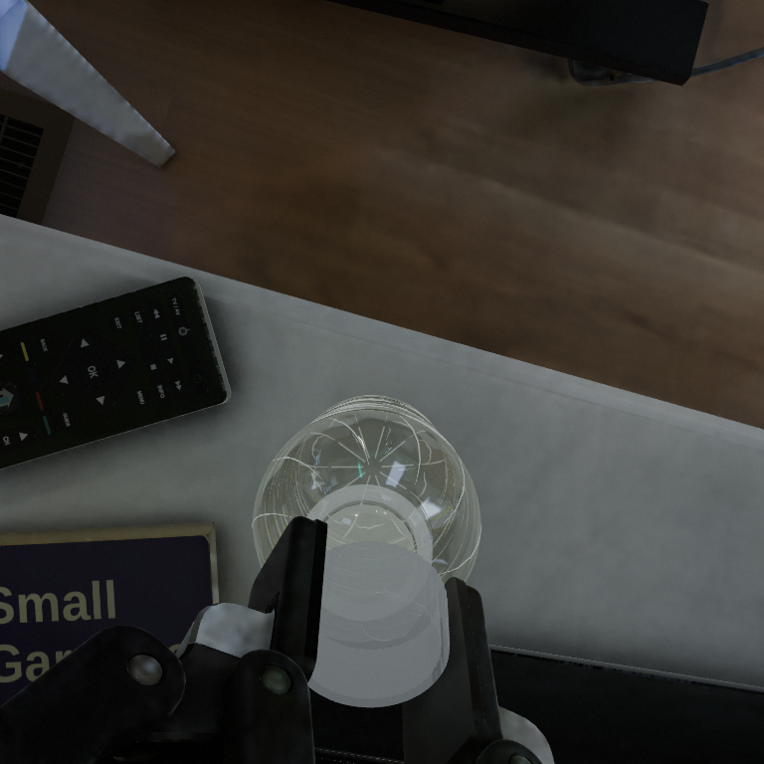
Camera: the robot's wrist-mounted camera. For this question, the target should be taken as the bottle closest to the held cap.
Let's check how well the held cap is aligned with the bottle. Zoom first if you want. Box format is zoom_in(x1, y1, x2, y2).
zoom_in(230, 480, 480, 730)
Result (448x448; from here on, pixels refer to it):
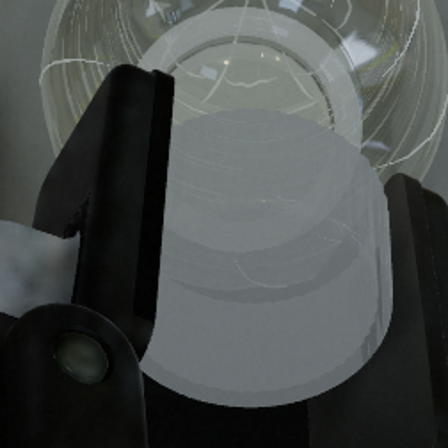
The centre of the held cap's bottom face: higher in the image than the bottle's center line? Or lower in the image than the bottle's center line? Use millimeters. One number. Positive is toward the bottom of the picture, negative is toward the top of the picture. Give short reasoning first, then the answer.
Leading end at (251, 215), bottle at (237, 155)
Gap along the axis ≈ 24.7 mm
Pushed straight on, it lands at (253, 160)
Its miss has a component of 5.4 px toward the bottom of the picture
Scale that way ≈ 8.19 px/mm
Offset = 5.4 / 8.19 = 0.7 mm
Answer: 0.7
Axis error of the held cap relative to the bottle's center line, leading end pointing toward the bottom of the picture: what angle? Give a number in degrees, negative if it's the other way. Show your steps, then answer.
Leading end at (251, 215)
10 mm back along its center line: (249, 285)
If it were straight, that would be at (249, 242)
The difference has a component of 46.5 px toward the bottom of the picture
At about 9.97 px/mm, that's 46.5 / 9.97 = 4.7 mm
Its rear end leans asin(4.7 / 10) = 28° that way, so its leading end points toward the top of the picture
Answer: -28
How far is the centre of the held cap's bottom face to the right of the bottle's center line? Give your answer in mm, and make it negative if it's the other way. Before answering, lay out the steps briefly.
Leading end at (251, 215), bottle at (237, 155)
Gap along the axis ≈ 24.7 mm
Pushed straight on, it lands at (253, 160)
Its miss has a component of 15.9 px to the right
Scale that way ≈ 8.19 px/mm
Offset = 15.9 / 8.19 = 1.9 mm
Answer: 1.9
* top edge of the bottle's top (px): (237, 56)
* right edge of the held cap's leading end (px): (388, 216)
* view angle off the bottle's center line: 13°
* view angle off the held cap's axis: 43°
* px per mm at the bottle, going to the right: 8.2
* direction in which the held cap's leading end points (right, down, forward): [0.01, -0.48, 0.88]
